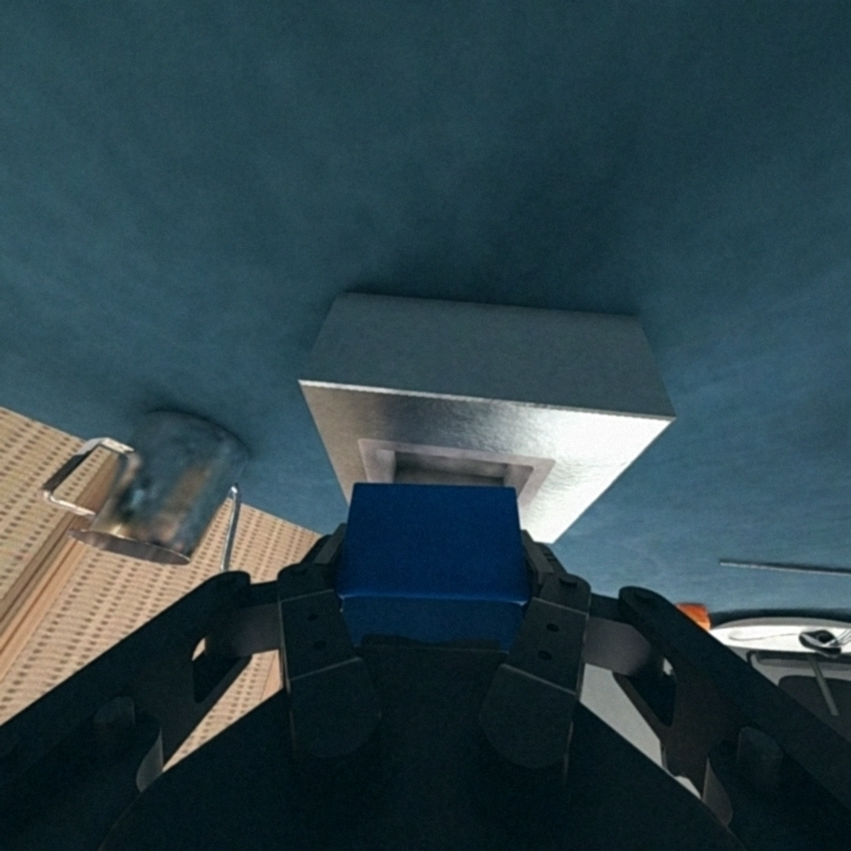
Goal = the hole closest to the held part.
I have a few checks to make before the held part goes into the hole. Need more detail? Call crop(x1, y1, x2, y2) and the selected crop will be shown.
crop(290, 350, 650, 710)
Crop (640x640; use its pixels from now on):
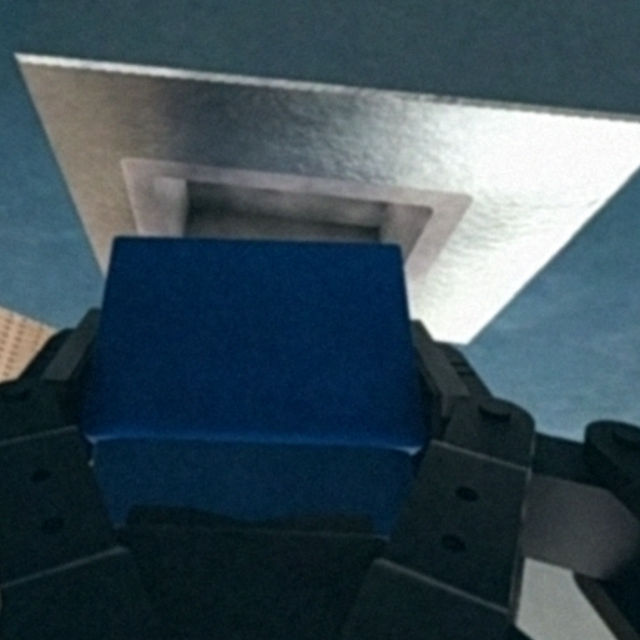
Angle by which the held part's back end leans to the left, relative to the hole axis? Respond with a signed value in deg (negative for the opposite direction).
-5
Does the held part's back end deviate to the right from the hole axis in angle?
yes
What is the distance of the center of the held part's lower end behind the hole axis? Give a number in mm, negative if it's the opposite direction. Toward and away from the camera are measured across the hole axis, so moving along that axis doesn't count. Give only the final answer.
+1.0
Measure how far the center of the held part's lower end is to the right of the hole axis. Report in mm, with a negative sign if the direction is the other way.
-6.3
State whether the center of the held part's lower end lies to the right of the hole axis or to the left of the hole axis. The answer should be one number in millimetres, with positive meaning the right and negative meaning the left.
-6.3
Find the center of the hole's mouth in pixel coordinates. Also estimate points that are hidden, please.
[282, 253]
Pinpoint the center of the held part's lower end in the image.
[254, 293]
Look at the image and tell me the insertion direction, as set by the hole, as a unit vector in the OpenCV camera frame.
[0.12, -0.80, 0.59]
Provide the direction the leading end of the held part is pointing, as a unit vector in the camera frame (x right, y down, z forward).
[0.03, -0.81, 0.58]
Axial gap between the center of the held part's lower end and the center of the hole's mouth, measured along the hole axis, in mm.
11.7 mm
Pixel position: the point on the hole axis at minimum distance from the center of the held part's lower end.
[278, 294]
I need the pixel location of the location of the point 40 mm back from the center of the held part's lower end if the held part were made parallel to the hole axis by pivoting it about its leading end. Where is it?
[235, 467]
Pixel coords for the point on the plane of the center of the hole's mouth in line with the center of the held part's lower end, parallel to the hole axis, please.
[258, 252]
